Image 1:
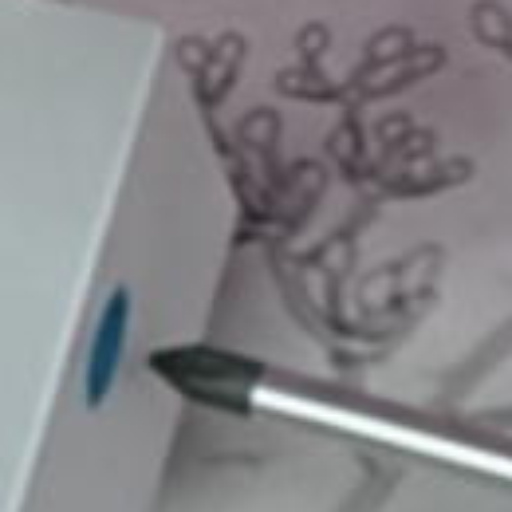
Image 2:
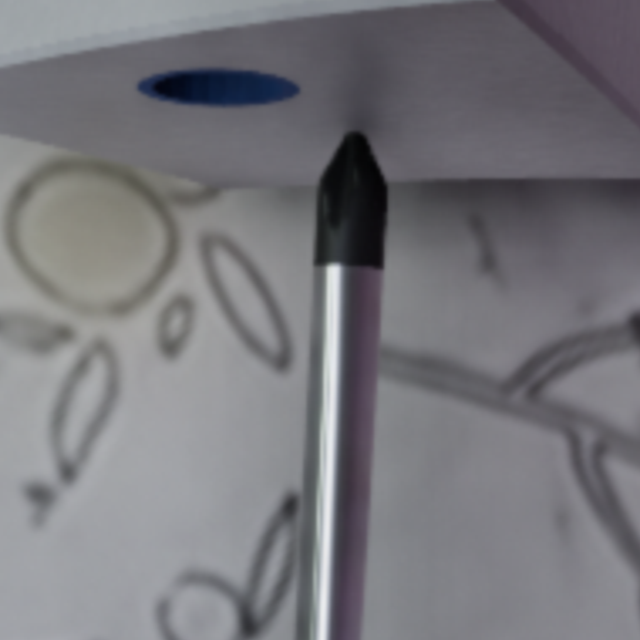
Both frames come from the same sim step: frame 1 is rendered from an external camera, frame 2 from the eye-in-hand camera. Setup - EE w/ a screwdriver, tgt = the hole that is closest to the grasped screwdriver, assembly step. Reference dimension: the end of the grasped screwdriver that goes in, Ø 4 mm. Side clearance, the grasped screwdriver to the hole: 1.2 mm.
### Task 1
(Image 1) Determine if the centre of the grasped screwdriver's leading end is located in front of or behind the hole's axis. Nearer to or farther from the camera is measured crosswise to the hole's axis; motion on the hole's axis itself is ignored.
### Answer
behind
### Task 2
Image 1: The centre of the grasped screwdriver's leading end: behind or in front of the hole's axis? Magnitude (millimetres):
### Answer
11.4 mm behind
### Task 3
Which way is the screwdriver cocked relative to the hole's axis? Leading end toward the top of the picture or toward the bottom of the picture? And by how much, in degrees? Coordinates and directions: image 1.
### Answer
2 degrees up
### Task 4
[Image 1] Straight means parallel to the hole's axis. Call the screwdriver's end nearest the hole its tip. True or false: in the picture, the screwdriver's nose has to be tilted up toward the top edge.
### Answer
False
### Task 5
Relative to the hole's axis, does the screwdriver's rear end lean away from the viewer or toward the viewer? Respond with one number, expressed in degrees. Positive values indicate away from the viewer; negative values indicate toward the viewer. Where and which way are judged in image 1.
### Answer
1
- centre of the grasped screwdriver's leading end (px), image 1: (149, 357)
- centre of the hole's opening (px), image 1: (107, 346)
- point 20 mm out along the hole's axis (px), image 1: (421, 427)
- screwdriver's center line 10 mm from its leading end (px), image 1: (292, 401)
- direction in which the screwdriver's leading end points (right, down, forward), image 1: [-0.95, -0.28, 0.17]
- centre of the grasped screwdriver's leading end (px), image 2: (355, 133)
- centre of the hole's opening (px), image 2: (218, 88)
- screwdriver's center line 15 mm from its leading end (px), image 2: (341, 394)
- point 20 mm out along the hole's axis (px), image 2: (207, 485)
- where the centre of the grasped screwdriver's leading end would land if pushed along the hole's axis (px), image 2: (355, 129)
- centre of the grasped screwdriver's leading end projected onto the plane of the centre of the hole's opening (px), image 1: (145, 356)
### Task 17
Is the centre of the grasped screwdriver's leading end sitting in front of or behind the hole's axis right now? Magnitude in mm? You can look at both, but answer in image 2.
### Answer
8.8 mm behind
